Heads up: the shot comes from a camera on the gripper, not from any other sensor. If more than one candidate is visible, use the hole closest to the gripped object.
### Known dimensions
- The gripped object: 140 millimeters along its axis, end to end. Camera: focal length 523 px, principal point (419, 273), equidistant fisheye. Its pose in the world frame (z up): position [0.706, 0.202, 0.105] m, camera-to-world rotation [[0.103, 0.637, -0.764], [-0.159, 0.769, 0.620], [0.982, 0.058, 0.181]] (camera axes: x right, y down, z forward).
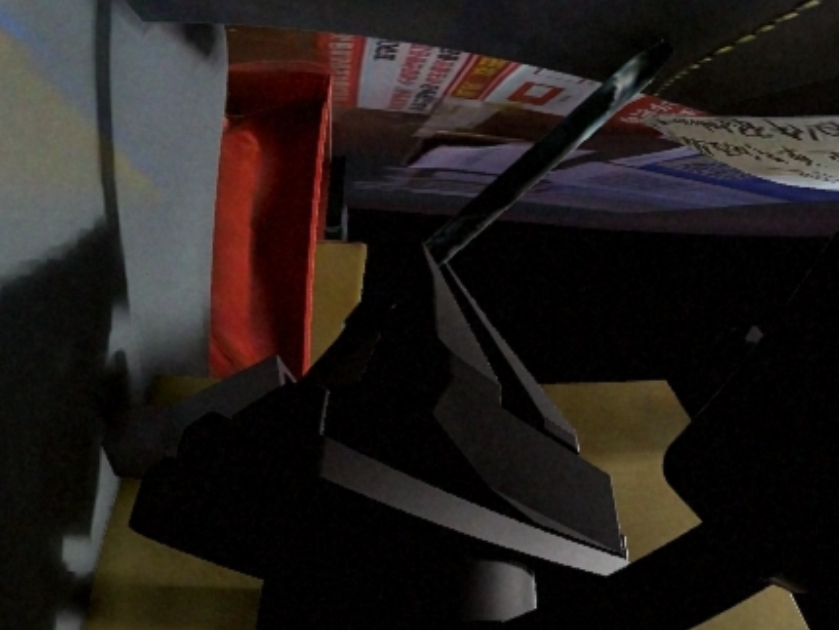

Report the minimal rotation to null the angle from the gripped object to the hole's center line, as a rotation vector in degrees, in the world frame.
[-25, -5, -10]
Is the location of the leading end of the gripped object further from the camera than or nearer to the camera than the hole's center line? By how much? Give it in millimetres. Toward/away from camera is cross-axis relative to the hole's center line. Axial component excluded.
Unclear from this view: probably between 3.0 mm further and 15.0 mm further. I'd look again from closer, or from another side.
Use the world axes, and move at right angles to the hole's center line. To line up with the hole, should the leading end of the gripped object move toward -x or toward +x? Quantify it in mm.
11.6 mm +x
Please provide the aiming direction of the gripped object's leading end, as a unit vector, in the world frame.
[0.08, 0.79, -0.60]
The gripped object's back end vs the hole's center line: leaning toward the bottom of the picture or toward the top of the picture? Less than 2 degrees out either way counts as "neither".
Up
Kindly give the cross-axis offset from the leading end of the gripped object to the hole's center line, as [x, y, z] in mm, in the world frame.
[11.6, -0.4, 3.1]
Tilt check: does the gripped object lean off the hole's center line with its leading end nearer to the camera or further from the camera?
Further
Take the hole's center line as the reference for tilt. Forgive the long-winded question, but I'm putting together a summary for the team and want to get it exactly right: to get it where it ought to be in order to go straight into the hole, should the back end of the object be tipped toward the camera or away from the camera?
Away
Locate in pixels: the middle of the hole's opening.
(291, 386)
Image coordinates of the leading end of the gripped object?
(348, 329)
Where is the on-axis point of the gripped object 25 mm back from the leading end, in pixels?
(398, 284)
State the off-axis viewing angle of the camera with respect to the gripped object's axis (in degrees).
61
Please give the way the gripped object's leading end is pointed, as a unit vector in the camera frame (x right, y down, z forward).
[-0.71, 0.62, 0.32]
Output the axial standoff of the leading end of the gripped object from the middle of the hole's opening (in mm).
25.5
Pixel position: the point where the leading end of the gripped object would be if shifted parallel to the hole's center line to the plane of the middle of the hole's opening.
(284, 361)
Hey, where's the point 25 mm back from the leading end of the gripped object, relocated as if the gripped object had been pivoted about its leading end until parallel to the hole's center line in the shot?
(412, 296)
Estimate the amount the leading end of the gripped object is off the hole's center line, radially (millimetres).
12.0
